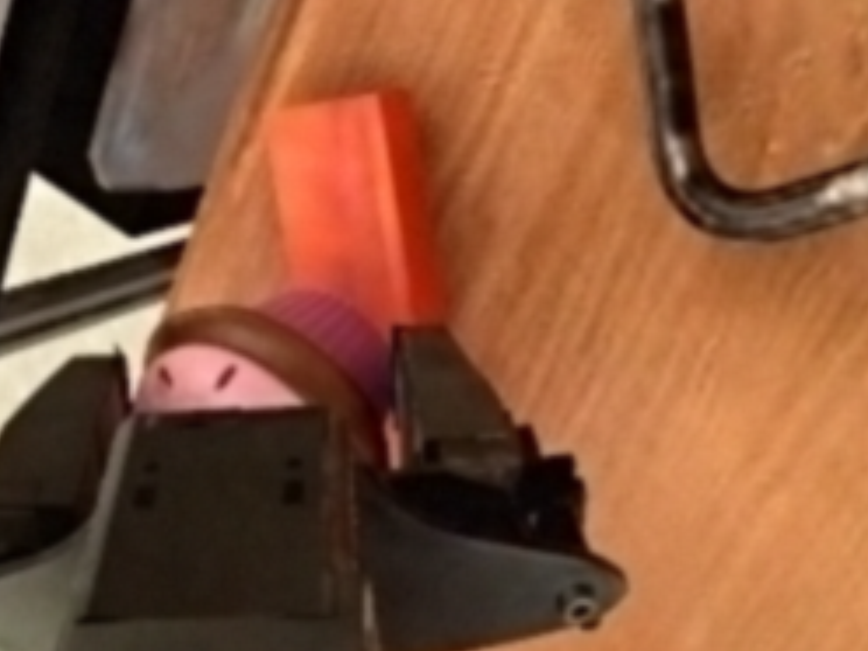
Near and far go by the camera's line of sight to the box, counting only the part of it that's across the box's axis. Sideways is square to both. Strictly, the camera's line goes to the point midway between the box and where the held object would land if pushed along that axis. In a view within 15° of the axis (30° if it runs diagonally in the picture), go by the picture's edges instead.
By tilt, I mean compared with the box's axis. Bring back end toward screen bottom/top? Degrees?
Toward screen top, 16°
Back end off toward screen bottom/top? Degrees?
Toward screen bottom, 16°
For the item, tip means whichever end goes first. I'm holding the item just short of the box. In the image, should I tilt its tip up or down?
Down
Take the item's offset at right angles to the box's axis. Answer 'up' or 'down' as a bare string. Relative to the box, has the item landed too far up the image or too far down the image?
down
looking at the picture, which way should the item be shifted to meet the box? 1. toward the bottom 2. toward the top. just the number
2
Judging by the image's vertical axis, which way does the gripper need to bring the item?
Up
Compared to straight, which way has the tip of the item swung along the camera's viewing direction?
Toward the camera
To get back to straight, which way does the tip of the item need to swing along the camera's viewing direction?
Away from the camera
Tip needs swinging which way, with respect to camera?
Away from the camera.
